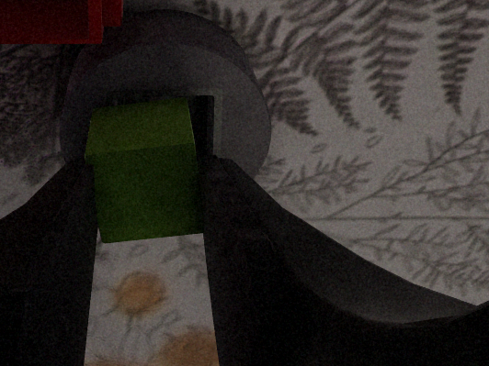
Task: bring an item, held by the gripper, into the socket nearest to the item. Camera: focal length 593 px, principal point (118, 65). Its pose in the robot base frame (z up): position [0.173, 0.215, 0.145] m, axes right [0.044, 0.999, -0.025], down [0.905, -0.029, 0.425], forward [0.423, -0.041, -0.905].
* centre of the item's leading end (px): (145, 142)
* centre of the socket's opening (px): (164, 139)
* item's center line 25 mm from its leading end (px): (146, 195)
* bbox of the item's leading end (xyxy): [91, 95, 196, 187]
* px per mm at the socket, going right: 3.7
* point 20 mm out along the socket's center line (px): (168, 183)
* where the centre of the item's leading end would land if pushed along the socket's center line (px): (145, 139)

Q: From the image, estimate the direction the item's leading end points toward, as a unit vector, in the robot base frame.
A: [0.06, 0.00, -1.00]

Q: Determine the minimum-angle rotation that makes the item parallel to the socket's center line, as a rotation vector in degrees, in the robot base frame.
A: [0, 4, 0]

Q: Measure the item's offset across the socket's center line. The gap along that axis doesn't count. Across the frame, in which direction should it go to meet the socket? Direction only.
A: right

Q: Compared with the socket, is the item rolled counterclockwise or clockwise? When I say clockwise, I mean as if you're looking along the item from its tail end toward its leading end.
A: counterclockwise

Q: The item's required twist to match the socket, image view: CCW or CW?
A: CW

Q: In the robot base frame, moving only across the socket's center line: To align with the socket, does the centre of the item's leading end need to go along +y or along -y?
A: +y

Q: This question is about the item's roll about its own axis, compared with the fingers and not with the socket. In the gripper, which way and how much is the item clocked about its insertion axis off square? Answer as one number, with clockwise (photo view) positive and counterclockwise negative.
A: -7°

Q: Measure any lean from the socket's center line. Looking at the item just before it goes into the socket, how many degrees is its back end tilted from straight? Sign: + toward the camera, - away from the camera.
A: +4°

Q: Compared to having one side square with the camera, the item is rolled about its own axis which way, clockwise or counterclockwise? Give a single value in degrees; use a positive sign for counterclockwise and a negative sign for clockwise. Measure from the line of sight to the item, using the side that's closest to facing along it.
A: +7

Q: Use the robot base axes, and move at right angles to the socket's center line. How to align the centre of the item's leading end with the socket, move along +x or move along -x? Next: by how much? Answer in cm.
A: 0.0 cm
